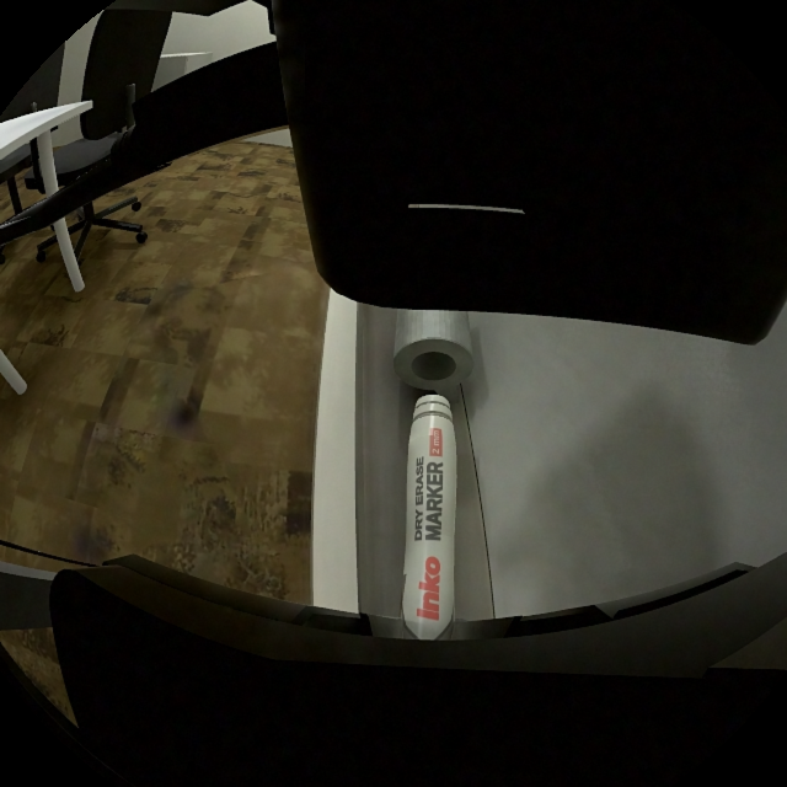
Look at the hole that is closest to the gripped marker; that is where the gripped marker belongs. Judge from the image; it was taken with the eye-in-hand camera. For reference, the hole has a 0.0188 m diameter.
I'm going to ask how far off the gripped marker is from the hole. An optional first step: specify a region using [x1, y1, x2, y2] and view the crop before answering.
[210, 310, 510, 610]
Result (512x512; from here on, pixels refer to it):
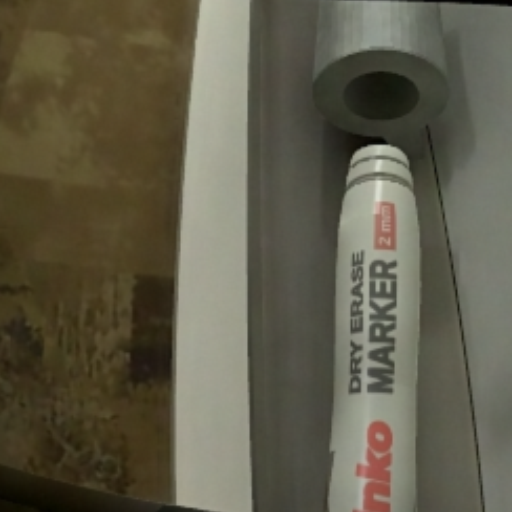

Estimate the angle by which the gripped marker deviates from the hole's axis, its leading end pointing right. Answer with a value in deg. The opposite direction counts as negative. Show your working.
Leading end at (379, 161)
50 mm back along its center line: (375, 382)
If it were straight, that would be at (376, 386)
The difference has a component of 0.2 px left
At about 5.46 px/mm, that's 0.2 / 5.46 = 0.0 mm
Its tail end leans asin(0.0 / 50) = 0° that way
Final answer: 0

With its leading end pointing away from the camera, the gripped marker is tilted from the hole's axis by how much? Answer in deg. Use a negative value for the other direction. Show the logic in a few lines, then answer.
Leading end at (379, 161)
50 mm back along its center line: (375, 382)
If it were straight, that would be at (376, 386)
The difference has a component of 3.5 px towards the camera
At about 0.99 px/mm, that's 3.5 / 0.99 = 3.5 mm
Its tail end leans asin(3.5 / 50) = 4° that way, so its leading end points away from the camera
Final answer: 4

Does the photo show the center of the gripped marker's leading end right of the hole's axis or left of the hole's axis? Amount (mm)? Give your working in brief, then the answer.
Leading end at (379, 161), hole at (381, 97)
Gap along the axis ≈ 19.5 mm
Pushed straight in, it lands at (379, 95)
Its miss has a component of 2.0 px left
Scale that way ≈ 4.06 px/mm
Offset = 2.0 / 4.06 = 0.5 mm
Final answer: Left, 0.5 mm

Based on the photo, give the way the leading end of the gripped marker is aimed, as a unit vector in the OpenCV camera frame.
[0.07, -0.77, 0.63]

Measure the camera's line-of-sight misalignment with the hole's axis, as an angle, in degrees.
50°

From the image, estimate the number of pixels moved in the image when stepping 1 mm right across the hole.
4.1

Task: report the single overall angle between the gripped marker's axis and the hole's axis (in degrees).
4°
